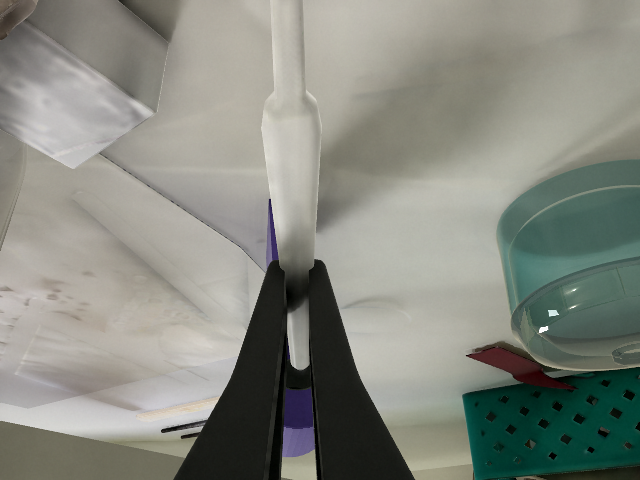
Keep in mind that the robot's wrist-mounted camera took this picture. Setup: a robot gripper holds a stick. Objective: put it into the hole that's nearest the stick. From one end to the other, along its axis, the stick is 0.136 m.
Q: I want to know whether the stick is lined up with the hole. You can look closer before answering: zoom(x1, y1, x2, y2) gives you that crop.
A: zoom(220, 300, 350, 430)
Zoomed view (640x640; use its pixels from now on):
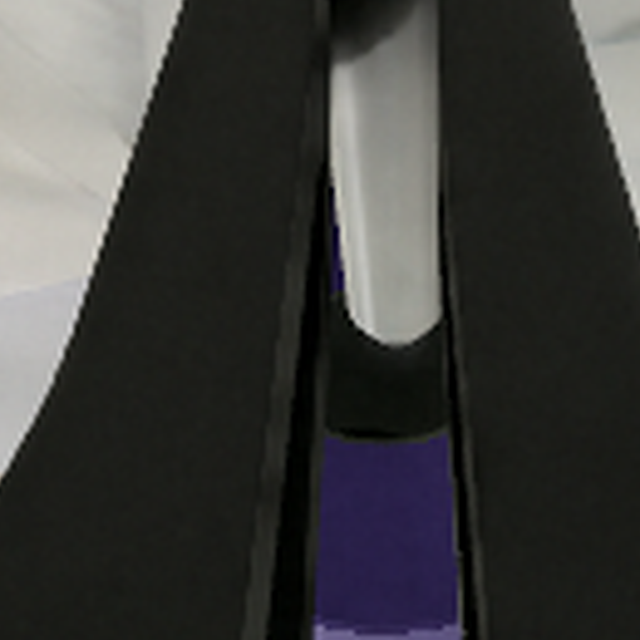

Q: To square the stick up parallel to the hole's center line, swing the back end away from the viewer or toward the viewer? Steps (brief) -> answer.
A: If it were straight, the stick would be seen about 19° from end-on
It's seen about 26° from end-on
Its back end leans 26 - 19 = 7° away from the viewer, so its leading end points toward the viewer
=> Toward

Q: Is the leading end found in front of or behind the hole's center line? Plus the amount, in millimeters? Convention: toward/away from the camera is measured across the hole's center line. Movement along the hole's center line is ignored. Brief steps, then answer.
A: Leading end at (397, 327), hole at (383, 365)
Gap along the axis ≈ 12.6 mm
Pushed straight in, it lands at (382, 392)
Its miss has a component of 26.9 px toward the viewer
Scale that way ≈ 15.57 px/mm
Offset = 26.9 / 15.57 = 1.7 mm
=> In front, 1.7 mm

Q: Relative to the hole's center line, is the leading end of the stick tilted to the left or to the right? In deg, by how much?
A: Right, 7 deg
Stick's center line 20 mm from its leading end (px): (391, 160)
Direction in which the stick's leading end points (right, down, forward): [-0.01, 0.62, 0.79]
